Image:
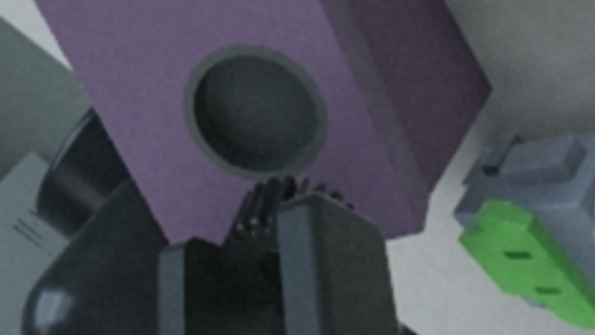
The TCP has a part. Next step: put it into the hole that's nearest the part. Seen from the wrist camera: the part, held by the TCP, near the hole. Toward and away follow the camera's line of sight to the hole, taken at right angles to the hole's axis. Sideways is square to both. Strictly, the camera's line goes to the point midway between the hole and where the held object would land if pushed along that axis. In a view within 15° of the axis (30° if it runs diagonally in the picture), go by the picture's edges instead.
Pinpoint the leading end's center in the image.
(300, 223)
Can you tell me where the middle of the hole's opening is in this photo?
(253, 115)
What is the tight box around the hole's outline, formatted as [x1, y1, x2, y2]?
[193, 55, 316, 172]
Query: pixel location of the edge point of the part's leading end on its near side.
(326, 182)
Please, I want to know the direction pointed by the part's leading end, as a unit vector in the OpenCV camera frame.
[0.26, -0.55, 0.79]
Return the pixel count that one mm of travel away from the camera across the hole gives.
4.5
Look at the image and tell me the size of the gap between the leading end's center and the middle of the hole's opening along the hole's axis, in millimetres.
18.0 mm
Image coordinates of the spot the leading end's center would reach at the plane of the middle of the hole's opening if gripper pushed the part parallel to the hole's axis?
(322, 173)
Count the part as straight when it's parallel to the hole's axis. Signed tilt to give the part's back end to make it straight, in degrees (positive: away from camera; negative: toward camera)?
-5.9°
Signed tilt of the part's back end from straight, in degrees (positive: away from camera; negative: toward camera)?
+5.9°
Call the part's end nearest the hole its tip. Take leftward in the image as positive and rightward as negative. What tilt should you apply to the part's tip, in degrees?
-4.2°
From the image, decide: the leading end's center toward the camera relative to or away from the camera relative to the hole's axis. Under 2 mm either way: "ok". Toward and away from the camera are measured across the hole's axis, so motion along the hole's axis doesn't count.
away
